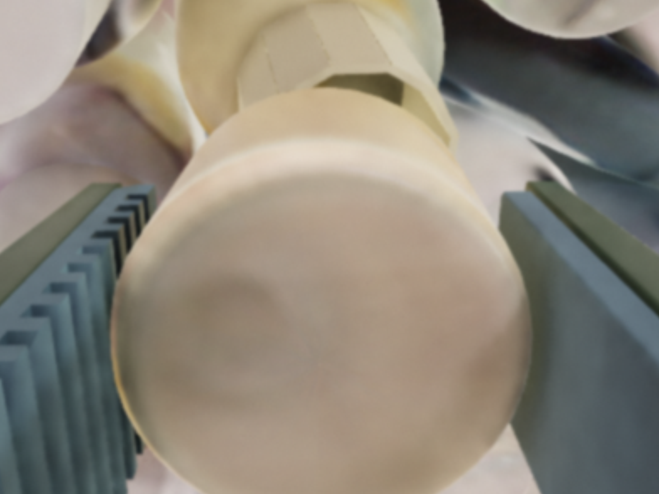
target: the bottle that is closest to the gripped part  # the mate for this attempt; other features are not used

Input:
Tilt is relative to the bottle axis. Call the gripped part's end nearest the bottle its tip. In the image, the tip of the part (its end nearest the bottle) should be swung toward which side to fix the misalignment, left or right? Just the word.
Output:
left
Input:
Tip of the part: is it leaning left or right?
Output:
Right.
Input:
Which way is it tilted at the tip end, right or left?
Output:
right
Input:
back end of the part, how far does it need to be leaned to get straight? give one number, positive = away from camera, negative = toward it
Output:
+17°
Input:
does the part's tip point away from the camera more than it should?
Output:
yes
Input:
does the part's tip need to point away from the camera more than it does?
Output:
no
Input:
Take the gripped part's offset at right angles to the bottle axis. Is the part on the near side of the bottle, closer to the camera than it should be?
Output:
Yes
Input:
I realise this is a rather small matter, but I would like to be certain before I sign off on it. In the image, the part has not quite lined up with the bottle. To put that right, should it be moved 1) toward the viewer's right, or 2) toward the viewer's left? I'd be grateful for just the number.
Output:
1
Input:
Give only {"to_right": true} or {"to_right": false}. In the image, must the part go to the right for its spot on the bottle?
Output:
{"to_right": true}
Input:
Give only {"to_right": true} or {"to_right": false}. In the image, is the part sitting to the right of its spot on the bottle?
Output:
{"to_right": false}
